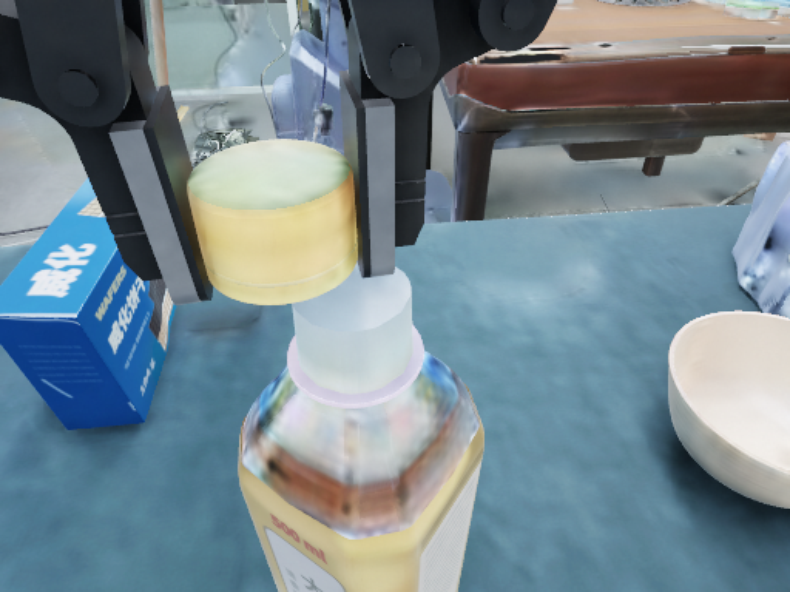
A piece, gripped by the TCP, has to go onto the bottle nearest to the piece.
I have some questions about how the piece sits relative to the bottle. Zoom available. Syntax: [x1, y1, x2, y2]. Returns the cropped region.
[0, 0, 460, 460]
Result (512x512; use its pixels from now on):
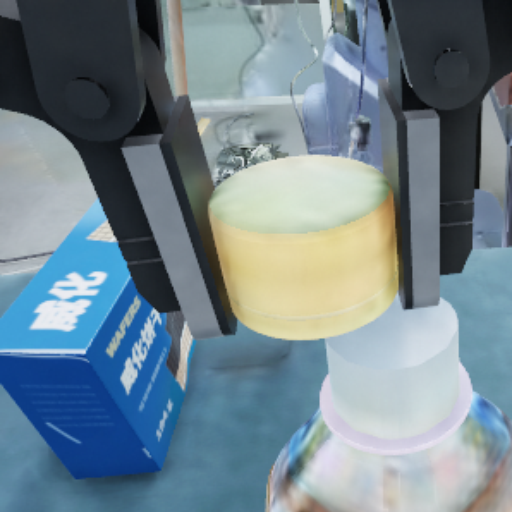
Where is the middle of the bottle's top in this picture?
[391, 323]
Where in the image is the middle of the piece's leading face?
[316, 288]
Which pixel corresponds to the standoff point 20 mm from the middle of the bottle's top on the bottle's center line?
[383, 238]
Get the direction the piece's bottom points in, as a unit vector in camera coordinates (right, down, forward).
[0.01, 0.78, 0.62]
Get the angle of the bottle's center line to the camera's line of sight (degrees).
51 degrees
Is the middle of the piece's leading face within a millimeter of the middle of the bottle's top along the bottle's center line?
no
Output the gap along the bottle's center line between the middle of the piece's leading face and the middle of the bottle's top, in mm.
8.8 mm
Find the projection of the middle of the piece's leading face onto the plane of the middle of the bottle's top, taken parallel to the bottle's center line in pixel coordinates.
[322, 323]
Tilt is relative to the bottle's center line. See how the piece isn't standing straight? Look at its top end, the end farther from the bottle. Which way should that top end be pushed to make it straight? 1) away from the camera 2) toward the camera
2
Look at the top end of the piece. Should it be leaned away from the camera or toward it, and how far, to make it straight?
Toward the camera, 2 degrees
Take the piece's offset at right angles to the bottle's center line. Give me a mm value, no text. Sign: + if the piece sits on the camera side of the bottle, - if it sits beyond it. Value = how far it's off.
-2.9
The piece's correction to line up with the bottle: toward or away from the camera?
Toward
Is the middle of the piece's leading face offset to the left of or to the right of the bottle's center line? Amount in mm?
left, 13.7 mm
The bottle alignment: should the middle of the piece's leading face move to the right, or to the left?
right
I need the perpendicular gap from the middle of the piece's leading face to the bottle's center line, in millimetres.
14.0 mm
